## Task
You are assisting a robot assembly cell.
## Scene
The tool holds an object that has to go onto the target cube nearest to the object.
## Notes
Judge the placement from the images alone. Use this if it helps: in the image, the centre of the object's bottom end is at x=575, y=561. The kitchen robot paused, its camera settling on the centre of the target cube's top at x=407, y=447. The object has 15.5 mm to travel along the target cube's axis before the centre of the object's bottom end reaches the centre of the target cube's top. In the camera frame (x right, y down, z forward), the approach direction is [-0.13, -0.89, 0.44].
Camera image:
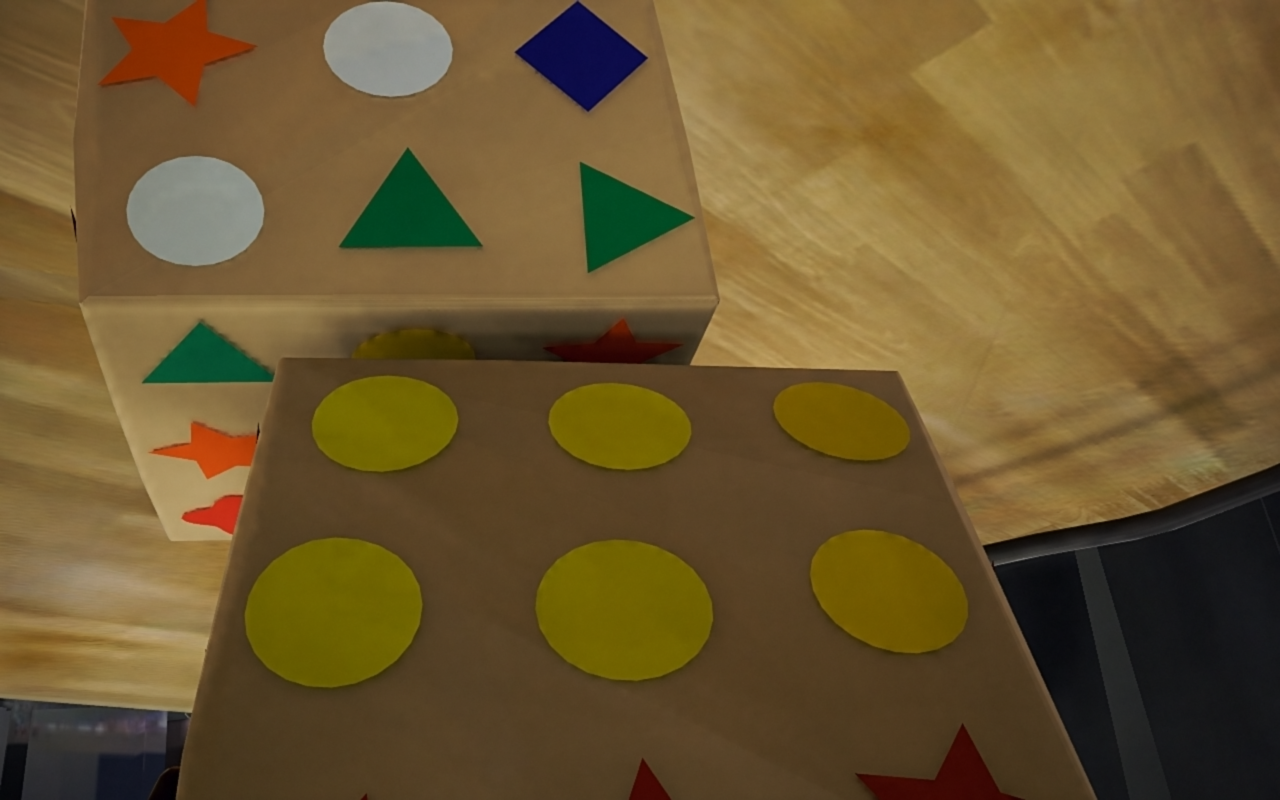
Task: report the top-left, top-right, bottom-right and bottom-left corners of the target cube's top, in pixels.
x=65, y=310, x=725, y=312, x=611, y=529, x=167, y=550
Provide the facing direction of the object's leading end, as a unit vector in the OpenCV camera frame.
[-0.13, -0.67, 0.73]
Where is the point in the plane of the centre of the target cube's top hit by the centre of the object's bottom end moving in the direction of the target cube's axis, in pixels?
x=560, y=426
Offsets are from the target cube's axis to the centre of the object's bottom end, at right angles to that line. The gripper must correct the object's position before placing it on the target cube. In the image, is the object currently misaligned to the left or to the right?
To the right
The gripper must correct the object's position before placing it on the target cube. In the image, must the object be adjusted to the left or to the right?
To the left
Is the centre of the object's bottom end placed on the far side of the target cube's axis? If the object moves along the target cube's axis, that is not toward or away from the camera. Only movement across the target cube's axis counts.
no
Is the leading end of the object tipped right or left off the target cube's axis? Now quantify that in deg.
1° right
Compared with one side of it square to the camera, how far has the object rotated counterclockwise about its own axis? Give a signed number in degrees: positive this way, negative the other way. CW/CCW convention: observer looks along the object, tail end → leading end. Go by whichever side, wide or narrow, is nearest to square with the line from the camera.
-10
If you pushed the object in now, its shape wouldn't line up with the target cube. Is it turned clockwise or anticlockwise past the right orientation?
It's turned anticlockwise past it.
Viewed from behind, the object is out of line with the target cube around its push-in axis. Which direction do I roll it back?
Clockwise
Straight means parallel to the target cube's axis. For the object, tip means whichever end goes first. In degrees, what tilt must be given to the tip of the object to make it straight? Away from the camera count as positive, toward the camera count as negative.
-21°
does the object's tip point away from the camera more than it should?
yes
